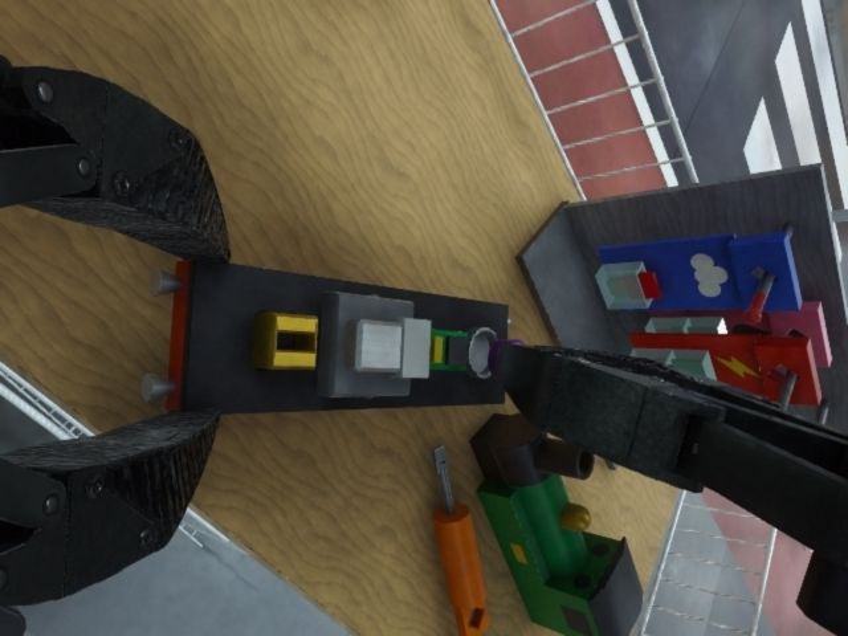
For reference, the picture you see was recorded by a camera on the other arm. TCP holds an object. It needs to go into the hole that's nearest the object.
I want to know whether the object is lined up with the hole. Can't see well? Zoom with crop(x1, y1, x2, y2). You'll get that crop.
crop(410, 270, 550, 410)
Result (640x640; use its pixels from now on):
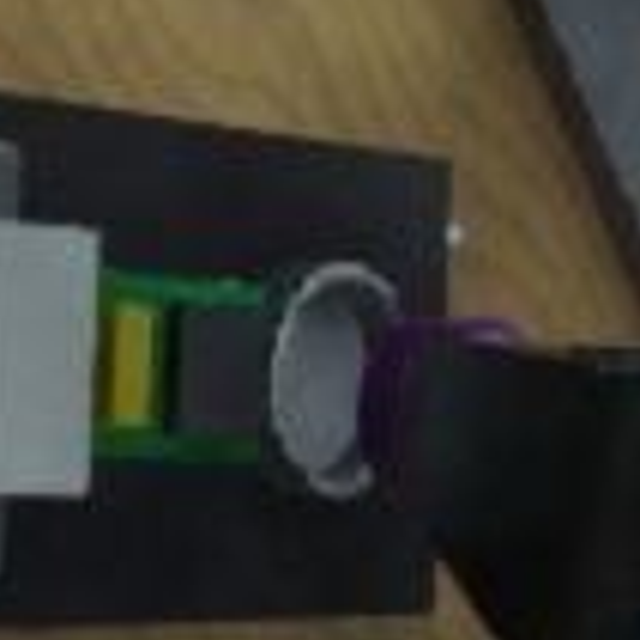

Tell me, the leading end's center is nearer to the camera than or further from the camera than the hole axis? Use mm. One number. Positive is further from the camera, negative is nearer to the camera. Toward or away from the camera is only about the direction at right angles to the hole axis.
+1.9

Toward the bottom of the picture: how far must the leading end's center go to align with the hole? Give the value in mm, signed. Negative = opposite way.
-2.8

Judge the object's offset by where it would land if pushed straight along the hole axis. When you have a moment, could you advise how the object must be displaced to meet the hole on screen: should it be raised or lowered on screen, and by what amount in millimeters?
Raised, 2.8 mm

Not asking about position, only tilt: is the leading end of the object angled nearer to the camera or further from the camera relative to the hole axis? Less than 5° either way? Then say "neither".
neither
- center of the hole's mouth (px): (346, 379)
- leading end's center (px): (411, 411)
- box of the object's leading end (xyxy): [352, 318, 468, 504]
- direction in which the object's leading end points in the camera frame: [-0.70, 0.02, 0.72]
